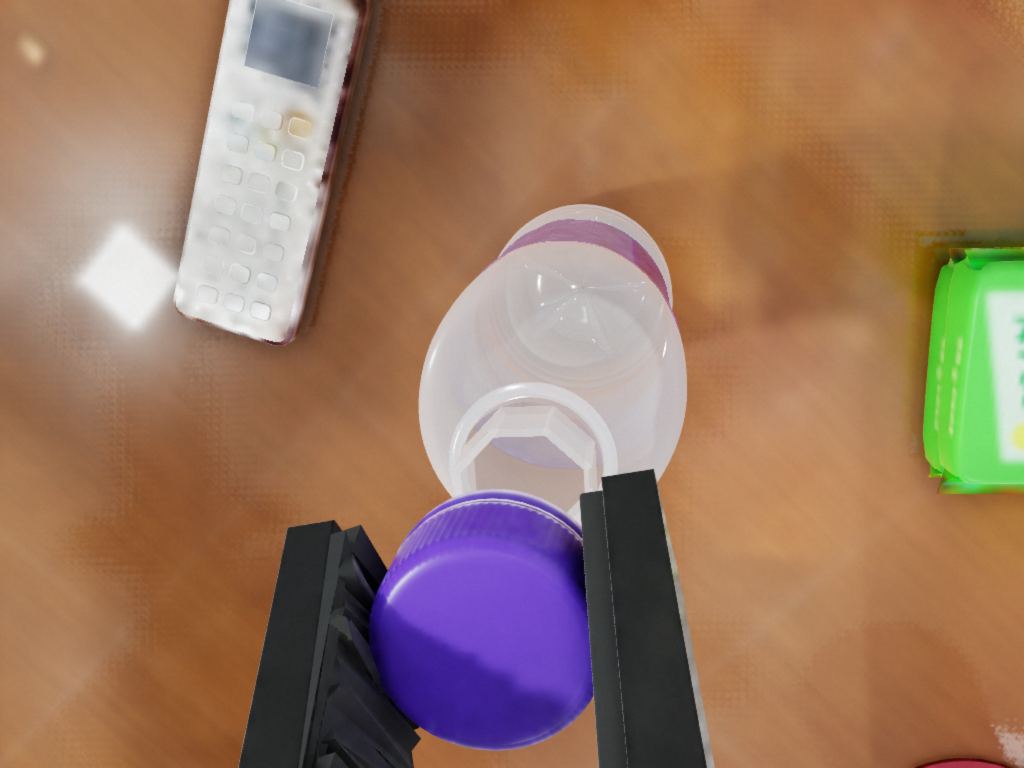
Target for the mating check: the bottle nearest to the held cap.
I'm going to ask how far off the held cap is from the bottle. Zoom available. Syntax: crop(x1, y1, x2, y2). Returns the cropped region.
crop(280, 350, 670, 740)
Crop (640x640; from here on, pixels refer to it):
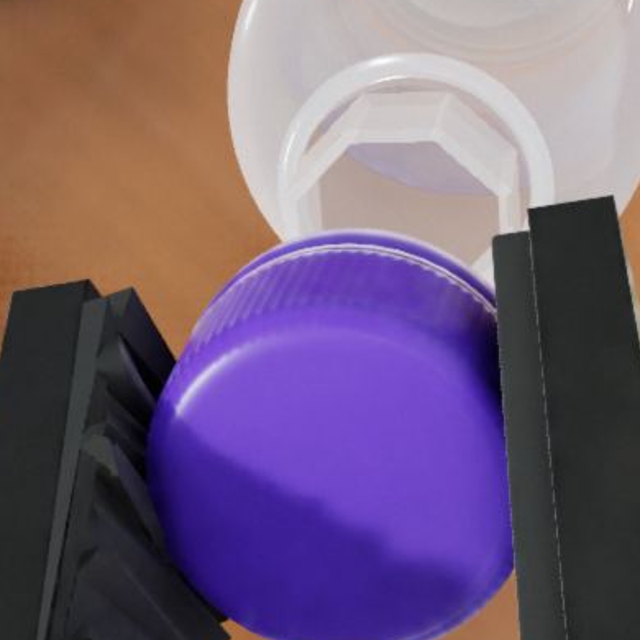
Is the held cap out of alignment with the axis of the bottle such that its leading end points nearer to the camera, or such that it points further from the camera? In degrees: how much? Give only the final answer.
Nearer, 1°
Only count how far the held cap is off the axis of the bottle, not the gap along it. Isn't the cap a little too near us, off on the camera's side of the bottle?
No
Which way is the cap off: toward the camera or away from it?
Away from the camera, 2.8 mm.
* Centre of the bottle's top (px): (398, 239)
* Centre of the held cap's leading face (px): (363, 391)
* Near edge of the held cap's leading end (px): (407, 233)
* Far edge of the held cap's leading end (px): (321, 538)
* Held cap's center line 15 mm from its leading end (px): (337, 484)
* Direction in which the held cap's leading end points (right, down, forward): [0.12, -0.27, 0.96]
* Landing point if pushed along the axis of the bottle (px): (397, 266)
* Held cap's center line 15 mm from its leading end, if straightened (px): (337, 482)
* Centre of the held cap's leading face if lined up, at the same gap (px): (364, 359)
